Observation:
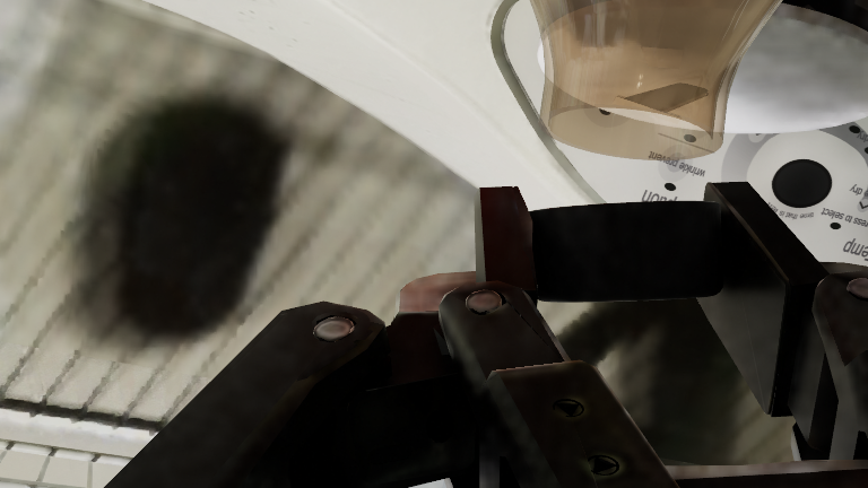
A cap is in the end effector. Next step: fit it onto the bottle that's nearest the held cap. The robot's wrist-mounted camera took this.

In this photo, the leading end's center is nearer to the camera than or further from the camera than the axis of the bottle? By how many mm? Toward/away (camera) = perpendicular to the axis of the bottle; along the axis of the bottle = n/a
further, 14 mm
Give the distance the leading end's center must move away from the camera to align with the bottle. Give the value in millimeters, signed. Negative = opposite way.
-14
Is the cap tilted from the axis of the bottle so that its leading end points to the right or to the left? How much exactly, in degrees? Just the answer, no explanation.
left, 11°
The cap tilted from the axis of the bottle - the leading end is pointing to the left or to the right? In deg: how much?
left, 11°
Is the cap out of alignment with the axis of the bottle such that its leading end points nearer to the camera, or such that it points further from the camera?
nearer
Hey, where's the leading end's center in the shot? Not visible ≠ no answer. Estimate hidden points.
[620, 207]
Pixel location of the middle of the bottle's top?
[629, 135]
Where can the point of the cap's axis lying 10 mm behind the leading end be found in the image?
[623, 272]
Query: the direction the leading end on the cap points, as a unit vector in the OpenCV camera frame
[-0.04, -1.00, 0.03]
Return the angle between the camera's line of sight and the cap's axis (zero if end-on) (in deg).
87°
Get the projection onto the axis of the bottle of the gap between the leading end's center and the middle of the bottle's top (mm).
8 mm
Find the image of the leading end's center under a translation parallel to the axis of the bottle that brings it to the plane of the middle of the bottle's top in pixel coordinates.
[627, 161]
